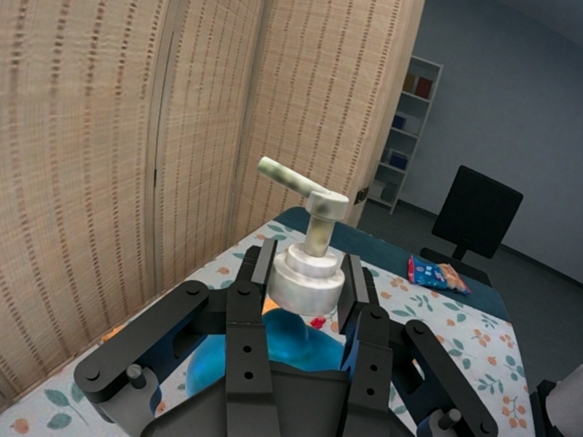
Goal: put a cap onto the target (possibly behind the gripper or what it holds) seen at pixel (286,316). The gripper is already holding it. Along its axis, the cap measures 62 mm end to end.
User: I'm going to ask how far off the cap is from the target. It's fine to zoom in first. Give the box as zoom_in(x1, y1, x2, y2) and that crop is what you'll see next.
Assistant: zoom_in(210, 220, 360, 370)
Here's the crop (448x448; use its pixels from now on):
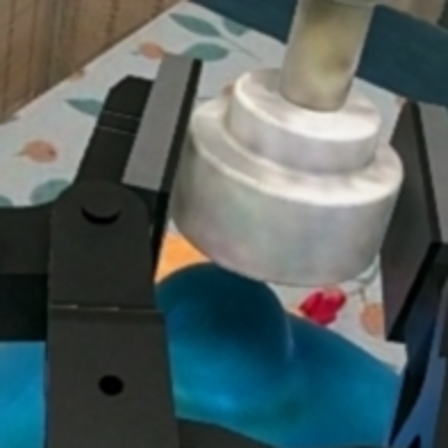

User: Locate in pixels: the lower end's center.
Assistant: [273, 225]

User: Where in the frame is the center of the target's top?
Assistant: [229, 286]

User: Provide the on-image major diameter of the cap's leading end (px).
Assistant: 215

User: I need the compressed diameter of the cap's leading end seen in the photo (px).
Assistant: 110

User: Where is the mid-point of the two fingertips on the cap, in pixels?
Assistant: [292, 143]

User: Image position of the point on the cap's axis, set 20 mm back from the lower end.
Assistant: [303, 121]

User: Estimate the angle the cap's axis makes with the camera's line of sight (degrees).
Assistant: 59

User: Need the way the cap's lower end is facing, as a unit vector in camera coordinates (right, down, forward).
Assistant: [-0.22, 0.93, 0.29]

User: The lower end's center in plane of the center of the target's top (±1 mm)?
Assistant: no

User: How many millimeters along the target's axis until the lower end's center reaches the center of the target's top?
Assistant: 17.0 mm

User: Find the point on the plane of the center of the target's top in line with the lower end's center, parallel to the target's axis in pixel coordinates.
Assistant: [249, 292]

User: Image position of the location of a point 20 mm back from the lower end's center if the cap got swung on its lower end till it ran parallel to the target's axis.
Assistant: [307, 132]

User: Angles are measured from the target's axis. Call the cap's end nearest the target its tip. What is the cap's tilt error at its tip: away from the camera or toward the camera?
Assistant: The tip is off by 9° toward the camera.

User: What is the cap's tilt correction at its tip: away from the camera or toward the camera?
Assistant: The tip needs 9° away from the camera.

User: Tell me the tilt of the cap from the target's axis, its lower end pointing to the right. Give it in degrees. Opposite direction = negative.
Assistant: 3

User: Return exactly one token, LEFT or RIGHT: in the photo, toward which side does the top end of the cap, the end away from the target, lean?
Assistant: LEFT

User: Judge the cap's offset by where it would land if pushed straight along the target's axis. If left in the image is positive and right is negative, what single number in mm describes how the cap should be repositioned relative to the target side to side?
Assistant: +3.6 mm
